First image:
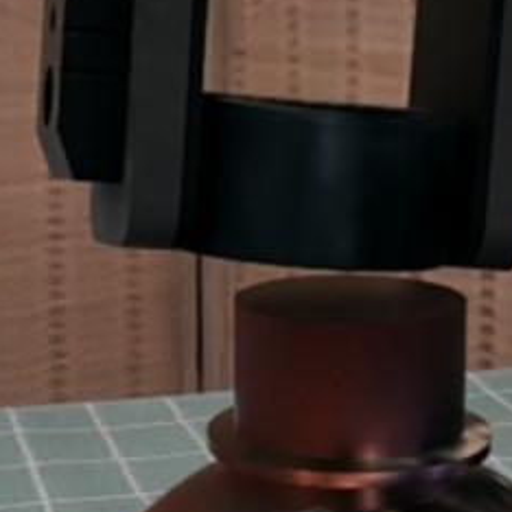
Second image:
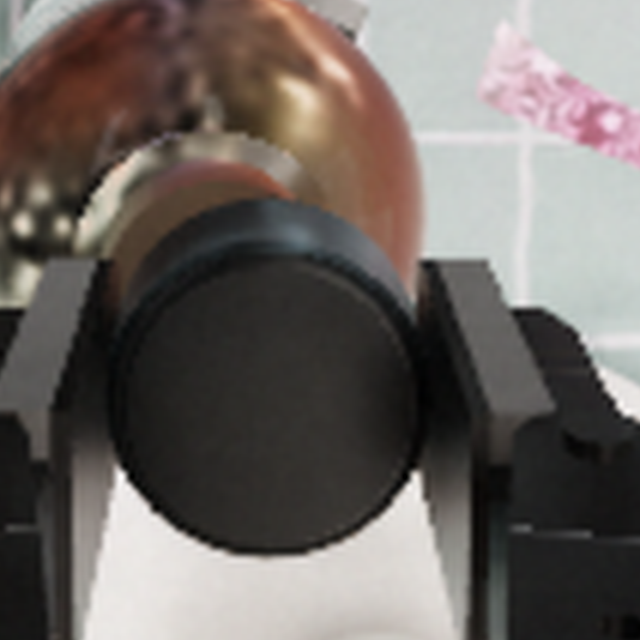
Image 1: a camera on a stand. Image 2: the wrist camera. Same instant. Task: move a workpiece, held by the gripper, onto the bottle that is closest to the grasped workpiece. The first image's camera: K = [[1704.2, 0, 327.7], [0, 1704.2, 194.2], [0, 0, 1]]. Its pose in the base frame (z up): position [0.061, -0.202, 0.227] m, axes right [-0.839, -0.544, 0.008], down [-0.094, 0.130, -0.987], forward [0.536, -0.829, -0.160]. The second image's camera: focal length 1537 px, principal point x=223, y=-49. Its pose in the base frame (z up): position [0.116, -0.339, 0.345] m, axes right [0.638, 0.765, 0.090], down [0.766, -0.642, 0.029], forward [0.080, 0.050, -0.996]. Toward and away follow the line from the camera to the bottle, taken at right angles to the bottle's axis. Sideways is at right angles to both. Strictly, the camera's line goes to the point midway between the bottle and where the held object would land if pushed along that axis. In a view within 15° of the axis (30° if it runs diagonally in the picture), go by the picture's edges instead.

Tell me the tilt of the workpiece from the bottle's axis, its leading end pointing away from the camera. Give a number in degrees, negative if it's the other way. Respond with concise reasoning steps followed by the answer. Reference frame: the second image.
Leading end at x=265, y=344
10 mm back along its center line: x=267, y=381
If it were straight, that would be at x=278, y=374
The difference has a component of 2.9 px further from the camera
At about 10.35 px/mm, that's 2.9 / 10.35 = 0.3 mm
Its tail end leans asin(0.3 / 10) = 2° that way, so its leading end points nearer to the camera
Answer: -2
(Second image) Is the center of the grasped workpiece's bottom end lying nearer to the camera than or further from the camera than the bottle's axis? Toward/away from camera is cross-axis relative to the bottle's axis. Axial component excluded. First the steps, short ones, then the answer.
The second image: leading end at x=265, y=344, bottle at x=220, y=300
The first image: leading end at x=303, y=253, bottle at x=350, y=297
Let g be the gap along the axis, d the offset away from the second image's camera, and s the offset to the right in the second image
s ≈ 2.8 mm
In the second image it looks 5.6 mm out along the axis: 0.26 g + 0.96 d - 0.03 s = 5.6
In the first image it looks 4.7 mm out along the axis: 0.98 g + 0.17 d - 0.14 s = 4.7
Solving: g = 4.4 mm, d = 4.7 mm
Answer: further
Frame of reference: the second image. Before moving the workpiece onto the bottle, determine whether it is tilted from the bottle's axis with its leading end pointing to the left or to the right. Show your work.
Leading end at x=265, y=344
10 mm back along its center line: x=267, y=381
If it were straight, that would be at x=278, y=374
The difference has a component of 12.3 px to the left
At about 10.56 px/mm, that's 12.3 / 10.56 = 1.2 mm
Its tail end leans asin(1.2 / 10) = 7° that way, so its leading end points to the right
Answer: right
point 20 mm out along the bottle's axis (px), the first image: x=352, y=112
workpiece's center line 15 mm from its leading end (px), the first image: x=315, y=115
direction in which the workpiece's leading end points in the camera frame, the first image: [-0.08, 0.99, 0.07]
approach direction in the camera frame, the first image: [-0.01, 0.99, 0.16]
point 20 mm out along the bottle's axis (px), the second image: x=239, y=356
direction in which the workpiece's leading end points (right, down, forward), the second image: [0.01, -0.10, 1.00]
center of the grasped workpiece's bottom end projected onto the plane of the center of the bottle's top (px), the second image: x=260, y=332
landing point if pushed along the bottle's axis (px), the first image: x=303, y=293
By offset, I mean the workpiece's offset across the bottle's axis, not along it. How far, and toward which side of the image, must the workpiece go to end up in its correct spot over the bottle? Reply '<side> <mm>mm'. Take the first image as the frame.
right 5.1mm
